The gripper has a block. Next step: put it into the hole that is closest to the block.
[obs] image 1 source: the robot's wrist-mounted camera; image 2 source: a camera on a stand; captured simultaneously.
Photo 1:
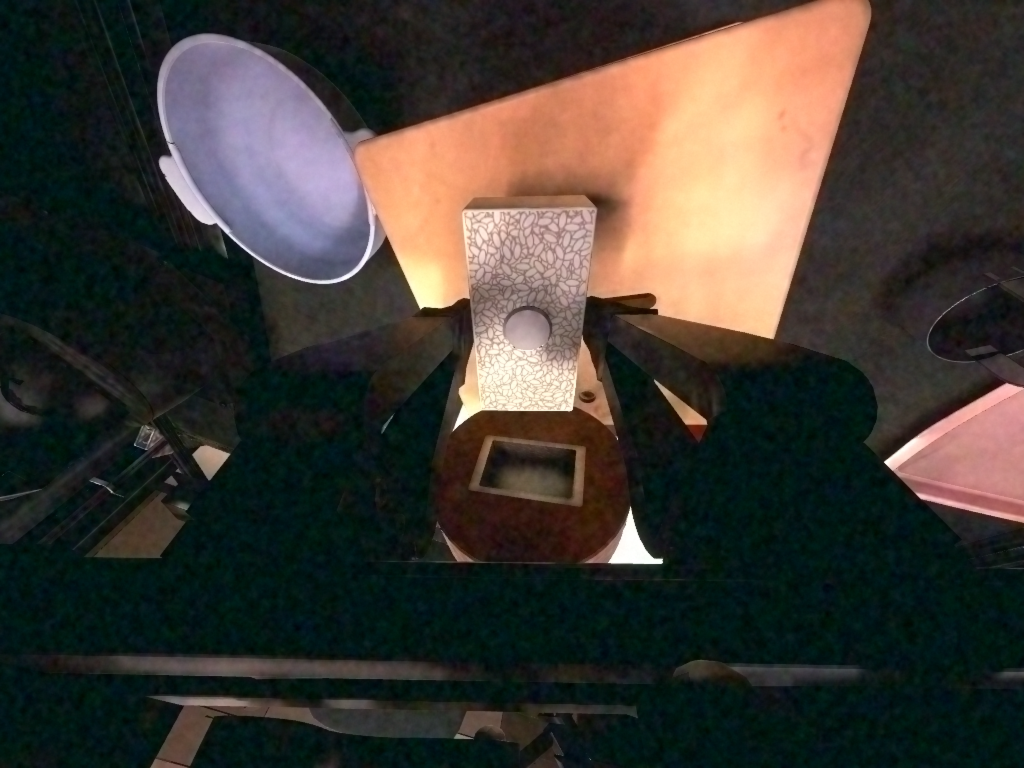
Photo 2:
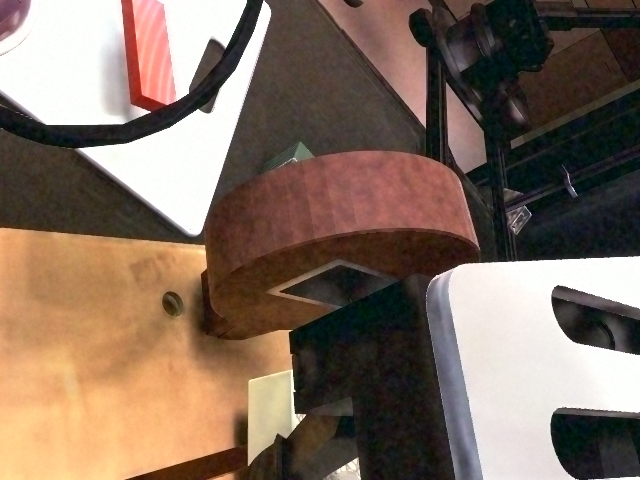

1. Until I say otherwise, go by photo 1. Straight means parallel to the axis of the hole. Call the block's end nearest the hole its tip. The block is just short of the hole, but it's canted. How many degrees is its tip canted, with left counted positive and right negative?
+4°
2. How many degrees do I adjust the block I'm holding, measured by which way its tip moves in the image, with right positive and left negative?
4°
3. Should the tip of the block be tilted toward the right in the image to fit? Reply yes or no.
yes
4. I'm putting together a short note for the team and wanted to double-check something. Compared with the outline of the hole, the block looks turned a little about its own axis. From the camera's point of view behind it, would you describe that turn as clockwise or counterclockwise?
Counterclockwise
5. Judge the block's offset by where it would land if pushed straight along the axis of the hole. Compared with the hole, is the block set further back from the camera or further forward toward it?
Further back
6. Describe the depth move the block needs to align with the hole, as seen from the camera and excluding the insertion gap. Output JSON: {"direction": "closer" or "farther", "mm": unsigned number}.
{"direction": "closer", "mm": 20}
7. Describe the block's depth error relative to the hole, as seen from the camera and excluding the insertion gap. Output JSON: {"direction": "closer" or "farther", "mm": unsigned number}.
{"direction": "farther", "mm": 20}
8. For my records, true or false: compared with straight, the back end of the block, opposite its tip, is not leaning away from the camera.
False
